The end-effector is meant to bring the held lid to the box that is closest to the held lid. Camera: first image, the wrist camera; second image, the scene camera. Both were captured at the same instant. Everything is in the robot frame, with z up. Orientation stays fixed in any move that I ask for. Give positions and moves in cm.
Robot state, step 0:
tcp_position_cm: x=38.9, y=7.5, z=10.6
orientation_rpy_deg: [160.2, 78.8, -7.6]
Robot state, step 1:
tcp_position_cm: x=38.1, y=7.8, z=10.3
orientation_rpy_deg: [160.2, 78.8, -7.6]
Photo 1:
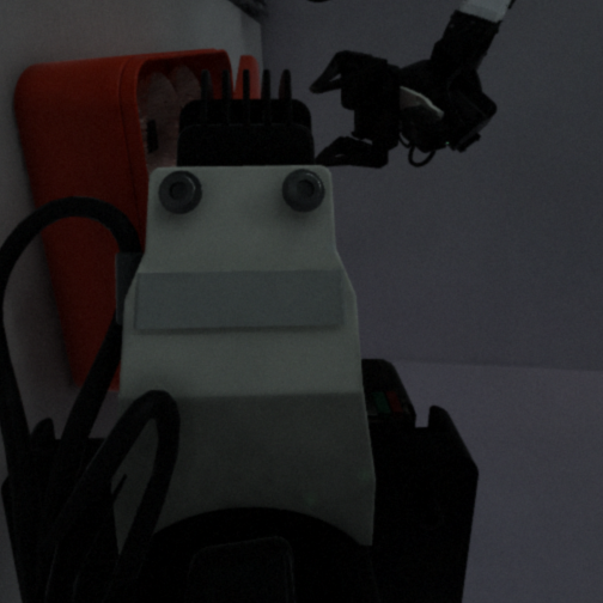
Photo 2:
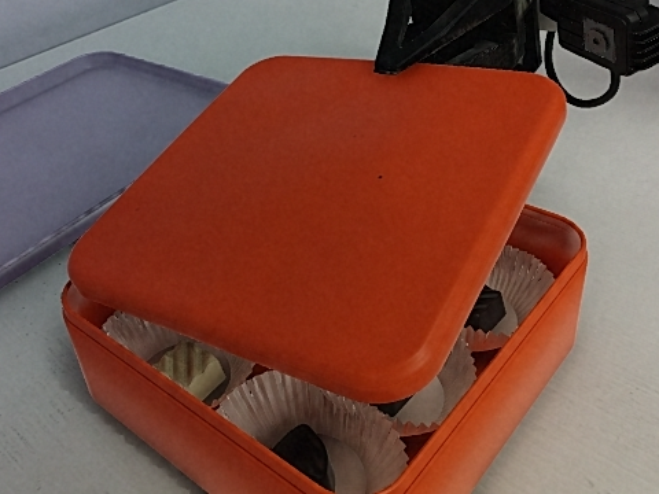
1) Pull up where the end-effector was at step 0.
x=38.9, y=7.5, z=10.6
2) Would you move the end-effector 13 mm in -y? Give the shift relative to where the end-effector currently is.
x=0.0, y=-1.3, z=0.0
